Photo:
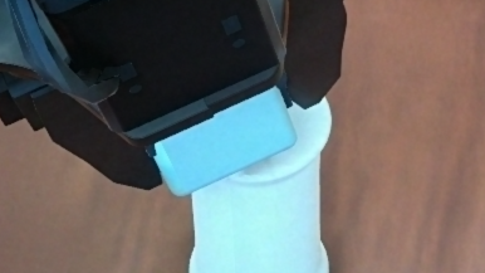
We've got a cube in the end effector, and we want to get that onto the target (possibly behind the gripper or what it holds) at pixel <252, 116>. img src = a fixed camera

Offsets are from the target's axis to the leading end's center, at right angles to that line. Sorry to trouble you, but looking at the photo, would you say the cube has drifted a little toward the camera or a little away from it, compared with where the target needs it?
toward

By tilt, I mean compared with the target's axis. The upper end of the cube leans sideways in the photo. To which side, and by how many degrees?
Left, 13°

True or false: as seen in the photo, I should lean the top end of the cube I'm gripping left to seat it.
False

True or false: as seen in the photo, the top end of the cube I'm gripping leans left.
True

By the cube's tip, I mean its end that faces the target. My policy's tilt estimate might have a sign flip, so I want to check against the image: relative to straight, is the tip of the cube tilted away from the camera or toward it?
The tip is tilted away from the camera.

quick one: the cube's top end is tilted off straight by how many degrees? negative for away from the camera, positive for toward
+3°

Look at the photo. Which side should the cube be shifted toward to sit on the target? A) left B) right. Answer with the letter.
B
